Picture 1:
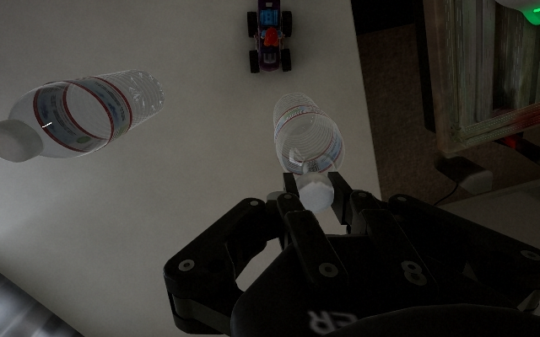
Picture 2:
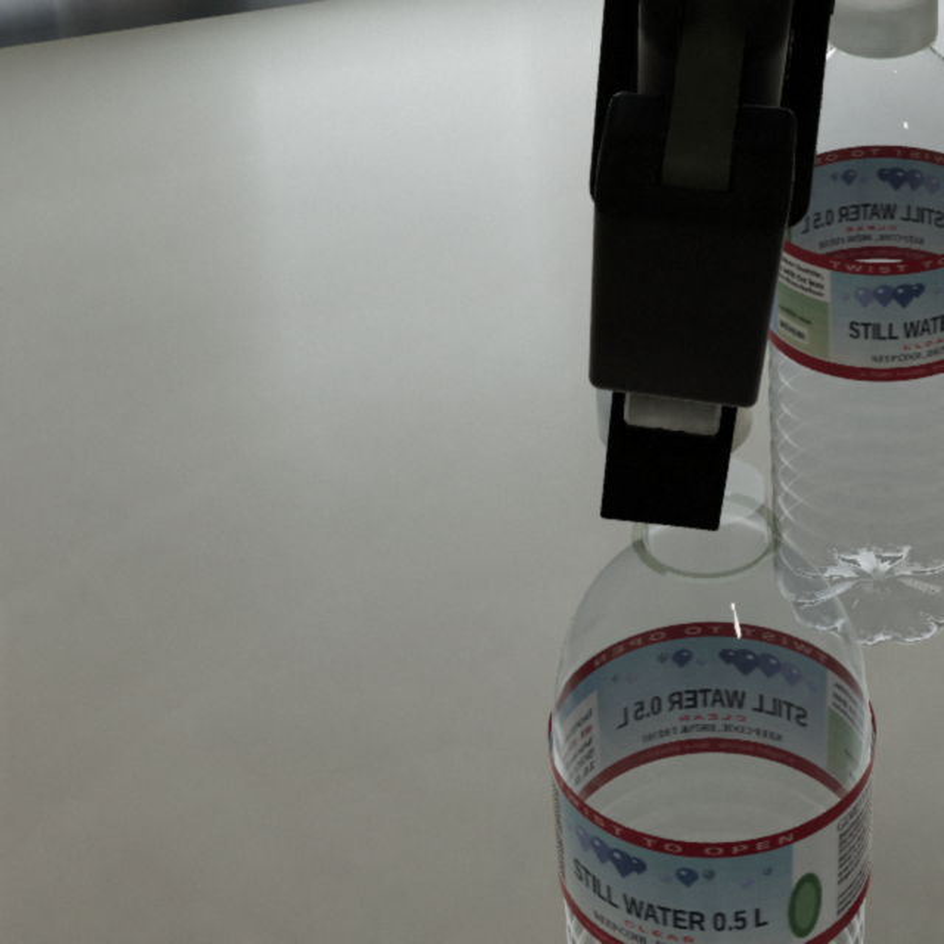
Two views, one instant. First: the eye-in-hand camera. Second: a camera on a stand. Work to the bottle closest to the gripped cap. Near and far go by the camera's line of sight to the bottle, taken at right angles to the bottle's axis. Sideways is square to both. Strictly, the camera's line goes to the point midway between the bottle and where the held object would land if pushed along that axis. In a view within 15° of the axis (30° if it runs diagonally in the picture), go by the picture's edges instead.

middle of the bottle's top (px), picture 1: [321, 175]
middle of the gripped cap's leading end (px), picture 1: [311, 188]
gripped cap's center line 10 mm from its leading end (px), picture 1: [314, 197]
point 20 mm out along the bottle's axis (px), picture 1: [328, 190]
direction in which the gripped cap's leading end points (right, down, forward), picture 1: [-0.03, -0.47, 0.88]
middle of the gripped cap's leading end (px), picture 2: [674, 425]
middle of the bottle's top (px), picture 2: [705, 490]
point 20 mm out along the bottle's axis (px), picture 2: [703, 399]
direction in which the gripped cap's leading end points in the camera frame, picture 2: [0.10, 0.80, 0.59]
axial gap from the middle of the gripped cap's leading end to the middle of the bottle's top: 8.3 mm
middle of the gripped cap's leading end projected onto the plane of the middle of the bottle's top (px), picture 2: [676, 462]
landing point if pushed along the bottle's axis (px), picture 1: [309, 182]
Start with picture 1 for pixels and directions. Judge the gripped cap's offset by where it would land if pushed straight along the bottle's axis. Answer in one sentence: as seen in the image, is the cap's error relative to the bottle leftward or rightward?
Its error is leftward.
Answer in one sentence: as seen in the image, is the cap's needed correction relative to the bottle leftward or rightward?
Its needed correction is rightward.
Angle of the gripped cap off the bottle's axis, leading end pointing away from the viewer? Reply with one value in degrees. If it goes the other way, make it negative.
-1
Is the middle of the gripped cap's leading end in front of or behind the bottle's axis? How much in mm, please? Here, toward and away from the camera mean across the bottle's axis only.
2.5 mm behind
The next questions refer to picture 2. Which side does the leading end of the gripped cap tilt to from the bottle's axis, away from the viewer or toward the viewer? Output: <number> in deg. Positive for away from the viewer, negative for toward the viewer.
1
